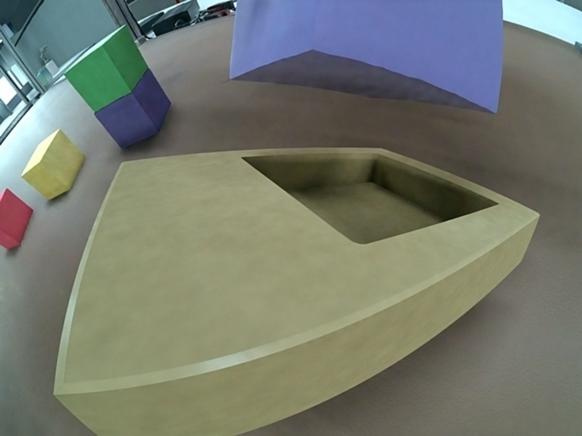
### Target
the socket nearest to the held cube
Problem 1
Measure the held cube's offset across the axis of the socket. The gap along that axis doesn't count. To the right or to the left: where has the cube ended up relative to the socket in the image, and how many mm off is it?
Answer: To the left, 7.8 mm
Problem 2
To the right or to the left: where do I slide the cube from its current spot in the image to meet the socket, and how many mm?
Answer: To the right, 7.8 mm
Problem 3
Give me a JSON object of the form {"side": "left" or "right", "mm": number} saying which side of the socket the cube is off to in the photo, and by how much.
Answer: {"side": "left", "mm": 7.8}
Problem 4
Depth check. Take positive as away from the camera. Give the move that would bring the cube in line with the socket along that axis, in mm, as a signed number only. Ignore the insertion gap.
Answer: +3.5
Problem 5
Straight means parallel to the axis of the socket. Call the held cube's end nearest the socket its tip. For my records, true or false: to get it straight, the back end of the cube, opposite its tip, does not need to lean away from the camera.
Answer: True
